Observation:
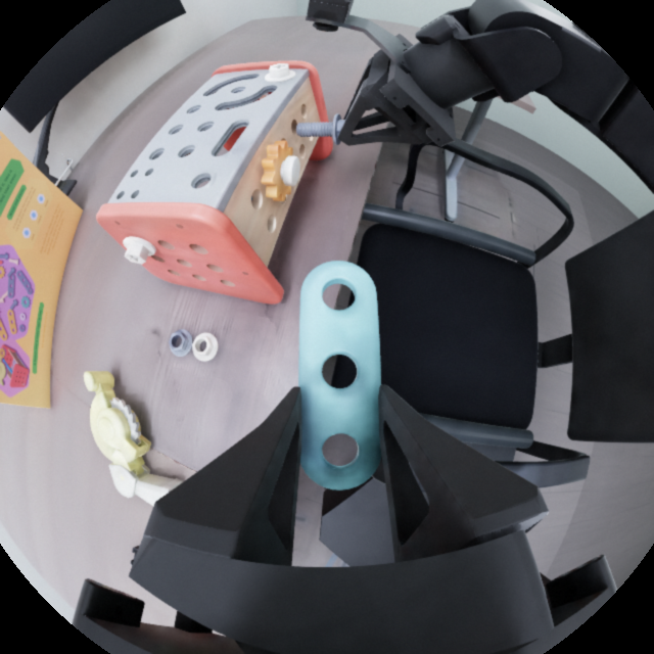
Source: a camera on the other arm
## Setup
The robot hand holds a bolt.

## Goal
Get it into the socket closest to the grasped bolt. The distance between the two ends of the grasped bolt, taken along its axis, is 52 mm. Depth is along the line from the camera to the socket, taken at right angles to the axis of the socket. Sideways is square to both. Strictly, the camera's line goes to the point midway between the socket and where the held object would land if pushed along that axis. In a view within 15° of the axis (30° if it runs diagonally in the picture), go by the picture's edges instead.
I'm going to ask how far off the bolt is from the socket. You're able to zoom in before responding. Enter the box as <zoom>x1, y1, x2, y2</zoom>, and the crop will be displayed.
<zoom>250, 80, 360, 190</zoom>
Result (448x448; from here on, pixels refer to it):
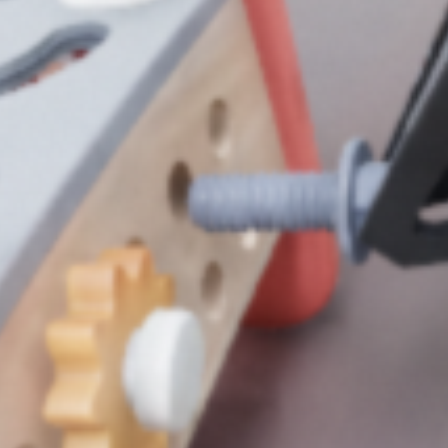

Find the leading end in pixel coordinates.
(197, 201)

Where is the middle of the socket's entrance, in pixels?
(181, 192)

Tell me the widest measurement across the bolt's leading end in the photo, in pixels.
53 px

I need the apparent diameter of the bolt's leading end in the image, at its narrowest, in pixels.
20 px

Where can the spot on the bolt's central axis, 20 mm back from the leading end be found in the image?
(276, 199)

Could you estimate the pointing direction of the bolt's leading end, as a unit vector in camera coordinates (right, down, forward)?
[-0.97, -0.17, 0.18]

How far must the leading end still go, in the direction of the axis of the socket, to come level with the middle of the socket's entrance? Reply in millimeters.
4.8 mm

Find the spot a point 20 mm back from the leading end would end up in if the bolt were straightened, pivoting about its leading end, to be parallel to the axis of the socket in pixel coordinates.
(275, 197)

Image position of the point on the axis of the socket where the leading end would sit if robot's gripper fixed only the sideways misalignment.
(199, 191)

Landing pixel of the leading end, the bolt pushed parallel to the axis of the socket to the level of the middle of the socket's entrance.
(179, 203)
